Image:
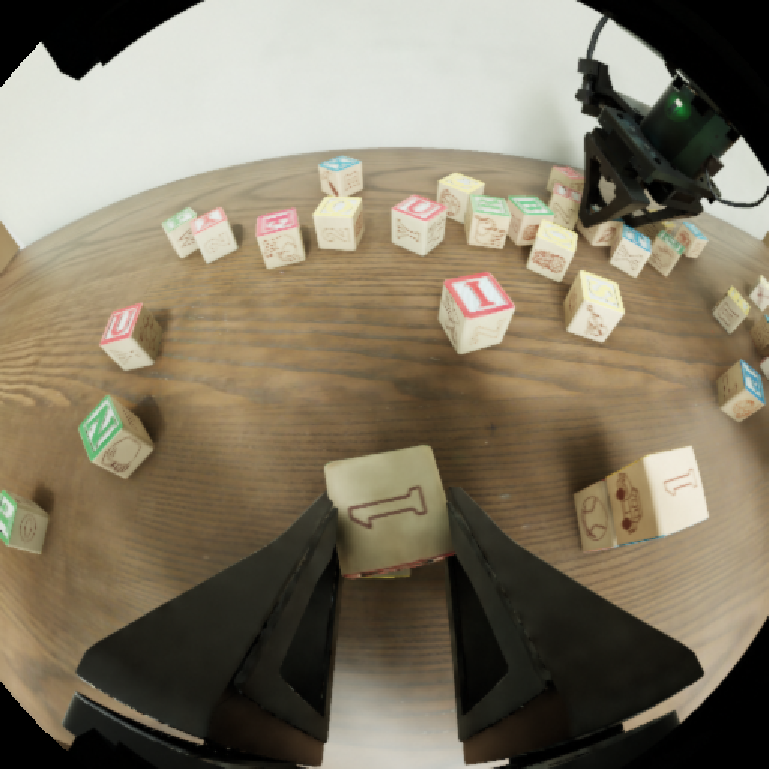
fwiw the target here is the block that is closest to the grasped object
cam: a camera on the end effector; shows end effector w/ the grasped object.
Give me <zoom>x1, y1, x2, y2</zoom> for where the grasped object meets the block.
<zoom>260, 450, 480, 670</zoom>
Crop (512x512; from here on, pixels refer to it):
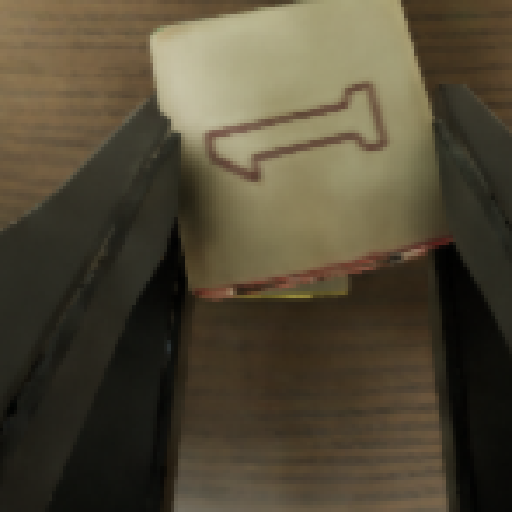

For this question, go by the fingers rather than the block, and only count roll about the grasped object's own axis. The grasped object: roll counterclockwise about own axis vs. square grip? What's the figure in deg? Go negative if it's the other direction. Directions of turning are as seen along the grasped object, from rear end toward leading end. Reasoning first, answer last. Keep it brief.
Across its leading end, its midline runs from [195, 197] to [392, 158]
Square in the fingers, that would run from [194, 177] to [395, 178]
So it's rolled about 12° counterclockwise
=> 12

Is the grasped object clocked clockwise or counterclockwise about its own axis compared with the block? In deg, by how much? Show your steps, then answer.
Across its leading end, its midline runs from [195, 197] to [392, 158]
Matched to the block, that would run from [194, 180] to [395, 174]
So it's rolled about 10° counterclockwise
=> 10 deg counterclockwise

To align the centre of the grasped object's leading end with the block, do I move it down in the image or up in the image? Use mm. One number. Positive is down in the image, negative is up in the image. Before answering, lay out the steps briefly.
Leading end at [295, 179], block at [247, 200]
Gap along the axis ≈ 8.3 mm
Pushed straight on, it lands at [295, 184]
Its miss has a component of 16.2 px up in the image
Scale that way ≈ 6.37 px/mm
Offset = 16.2 / 6.37 = 2.5 mm
=> 2.5

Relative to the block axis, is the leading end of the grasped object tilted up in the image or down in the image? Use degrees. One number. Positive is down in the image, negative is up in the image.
4

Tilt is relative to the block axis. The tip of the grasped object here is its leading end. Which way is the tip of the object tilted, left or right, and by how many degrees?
Left, 2 degrees

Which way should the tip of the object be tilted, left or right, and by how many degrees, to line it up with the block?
Right, 2 degrees

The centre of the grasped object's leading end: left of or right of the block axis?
right

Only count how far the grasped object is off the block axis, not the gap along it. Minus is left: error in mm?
7.4 mm

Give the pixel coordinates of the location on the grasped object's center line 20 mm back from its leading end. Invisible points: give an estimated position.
[299, 150]

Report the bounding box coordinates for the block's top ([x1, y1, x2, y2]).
[152, 100, 347, 297]

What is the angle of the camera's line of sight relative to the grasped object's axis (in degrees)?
10

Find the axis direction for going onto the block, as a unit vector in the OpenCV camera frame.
[0.02, 0.50, 0.87]

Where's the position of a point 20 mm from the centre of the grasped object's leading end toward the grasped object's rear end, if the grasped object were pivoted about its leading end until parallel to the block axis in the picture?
[293, 163]

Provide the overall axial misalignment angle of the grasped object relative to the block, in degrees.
5

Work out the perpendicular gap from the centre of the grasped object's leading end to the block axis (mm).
7.8
